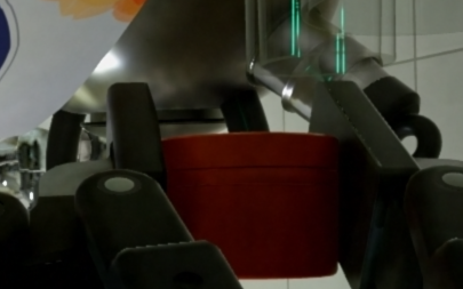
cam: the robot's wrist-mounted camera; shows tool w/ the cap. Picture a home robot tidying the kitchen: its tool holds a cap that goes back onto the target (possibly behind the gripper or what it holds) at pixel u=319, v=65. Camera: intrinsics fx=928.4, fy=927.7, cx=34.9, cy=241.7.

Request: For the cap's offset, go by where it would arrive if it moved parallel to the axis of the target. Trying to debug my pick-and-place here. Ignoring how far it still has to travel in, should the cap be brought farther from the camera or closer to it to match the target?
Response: Farther
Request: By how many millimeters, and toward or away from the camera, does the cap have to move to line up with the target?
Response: 17.2 mm away from the camera.
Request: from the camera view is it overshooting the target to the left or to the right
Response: to the left
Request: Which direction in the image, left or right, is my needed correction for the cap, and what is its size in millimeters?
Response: Right, 13.7 mm
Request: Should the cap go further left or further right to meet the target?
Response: right
